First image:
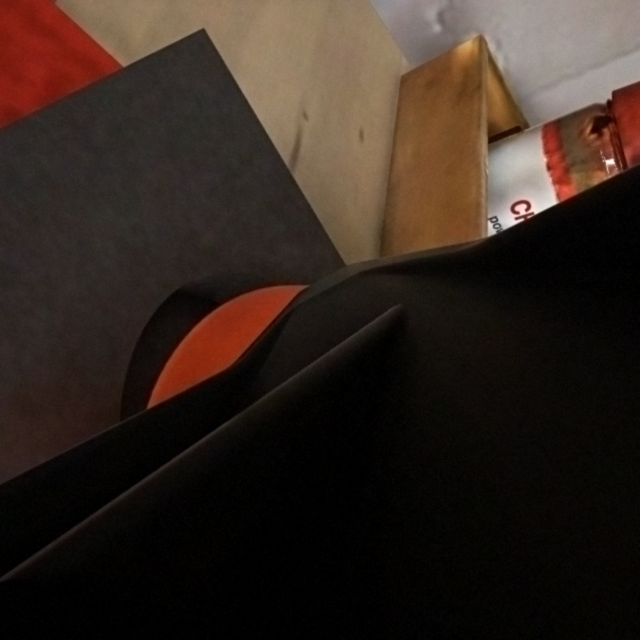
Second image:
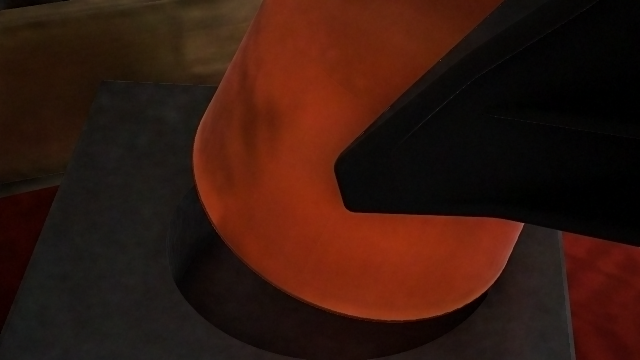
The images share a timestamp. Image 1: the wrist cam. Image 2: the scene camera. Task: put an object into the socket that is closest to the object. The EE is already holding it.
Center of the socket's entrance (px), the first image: (262,426)
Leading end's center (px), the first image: (304,451)
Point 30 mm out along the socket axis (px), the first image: (371,410)
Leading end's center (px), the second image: (356,183)
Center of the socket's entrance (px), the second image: (333,236)
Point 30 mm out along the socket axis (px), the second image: (334,128)
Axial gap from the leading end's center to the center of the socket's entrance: 11.8 mm
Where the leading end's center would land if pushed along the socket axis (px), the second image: (355,224)
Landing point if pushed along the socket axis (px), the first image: (264,456)

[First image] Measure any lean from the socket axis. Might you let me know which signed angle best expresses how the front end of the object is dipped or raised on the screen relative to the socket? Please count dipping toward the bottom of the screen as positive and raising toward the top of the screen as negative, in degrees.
-5.4°

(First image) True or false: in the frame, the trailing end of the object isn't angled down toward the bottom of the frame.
False

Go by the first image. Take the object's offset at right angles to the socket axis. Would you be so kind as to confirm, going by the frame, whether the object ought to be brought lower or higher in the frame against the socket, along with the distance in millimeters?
Higher, 6.7 mm

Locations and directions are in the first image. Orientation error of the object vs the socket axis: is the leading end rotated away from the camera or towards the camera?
Away

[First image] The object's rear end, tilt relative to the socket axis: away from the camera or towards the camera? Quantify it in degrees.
Towards, 16.8°

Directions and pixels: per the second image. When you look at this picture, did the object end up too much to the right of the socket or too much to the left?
right

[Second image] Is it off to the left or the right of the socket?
right
